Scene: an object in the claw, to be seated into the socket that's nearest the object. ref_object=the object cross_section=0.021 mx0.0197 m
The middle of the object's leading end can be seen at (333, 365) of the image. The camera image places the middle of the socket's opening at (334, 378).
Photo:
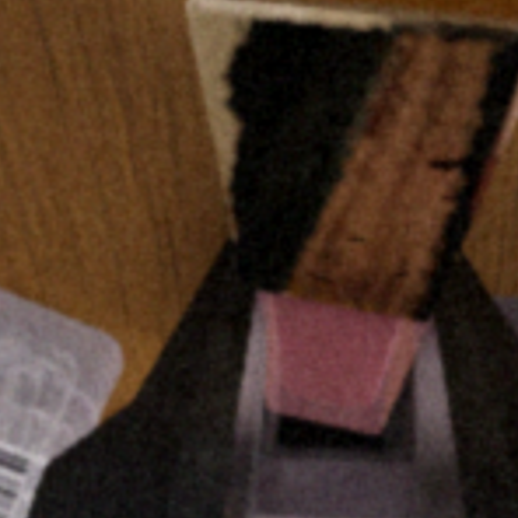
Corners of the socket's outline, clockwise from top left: (274, 315), (393, 318), (403, 451), (266, 446)
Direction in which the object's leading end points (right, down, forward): [0.03, 0.57, 0.82]
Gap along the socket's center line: 6.5 mm
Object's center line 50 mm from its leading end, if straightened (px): (348, 193)
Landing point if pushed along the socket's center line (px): (332, 378)

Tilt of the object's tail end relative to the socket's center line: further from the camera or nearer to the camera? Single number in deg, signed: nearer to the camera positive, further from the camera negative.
1

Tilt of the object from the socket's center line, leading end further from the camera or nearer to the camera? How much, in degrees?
Further, 1°

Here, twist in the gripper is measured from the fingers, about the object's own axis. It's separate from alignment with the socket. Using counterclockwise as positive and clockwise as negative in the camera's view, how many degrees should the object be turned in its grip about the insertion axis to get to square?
+10°

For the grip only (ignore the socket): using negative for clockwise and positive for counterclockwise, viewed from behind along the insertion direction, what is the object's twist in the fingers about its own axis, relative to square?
-10°

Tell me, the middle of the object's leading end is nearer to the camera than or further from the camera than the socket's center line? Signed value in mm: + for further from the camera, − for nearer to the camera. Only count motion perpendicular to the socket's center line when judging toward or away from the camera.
0.0

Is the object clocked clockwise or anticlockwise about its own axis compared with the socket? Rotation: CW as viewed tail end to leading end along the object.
Clockwise

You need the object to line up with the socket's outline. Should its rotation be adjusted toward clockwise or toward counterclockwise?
It should be adjusted toward counterclockwise.
